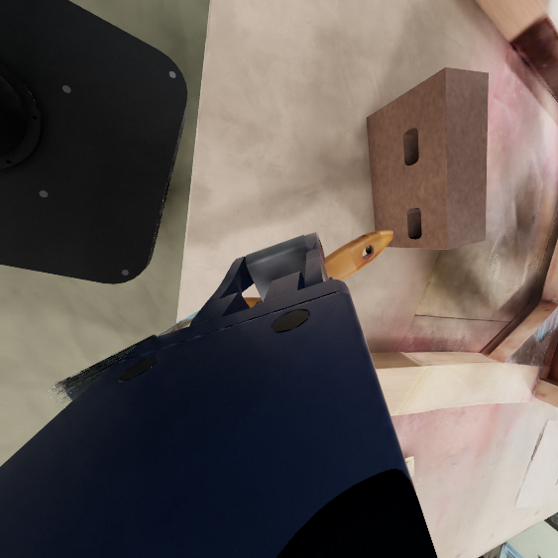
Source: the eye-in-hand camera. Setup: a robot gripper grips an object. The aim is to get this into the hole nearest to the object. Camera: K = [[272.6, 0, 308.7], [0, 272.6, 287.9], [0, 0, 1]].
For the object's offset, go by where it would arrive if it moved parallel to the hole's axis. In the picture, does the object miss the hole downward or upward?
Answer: It misses downward in the picture.
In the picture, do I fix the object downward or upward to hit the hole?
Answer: Fix it upward in the picture.
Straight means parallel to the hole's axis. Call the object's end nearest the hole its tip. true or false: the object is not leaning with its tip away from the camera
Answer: false
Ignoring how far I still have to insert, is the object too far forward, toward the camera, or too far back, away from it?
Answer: It's too far forward.
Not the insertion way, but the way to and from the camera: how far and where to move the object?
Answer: 3 mm farther from the camera
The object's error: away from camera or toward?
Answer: Toward the camera.
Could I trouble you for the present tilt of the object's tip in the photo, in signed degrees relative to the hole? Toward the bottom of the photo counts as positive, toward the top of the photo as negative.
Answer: -15°
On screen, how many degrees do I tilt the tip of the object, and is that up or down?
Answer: 15°, down
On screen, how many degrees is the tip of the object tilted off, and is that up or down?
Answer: 15°, up
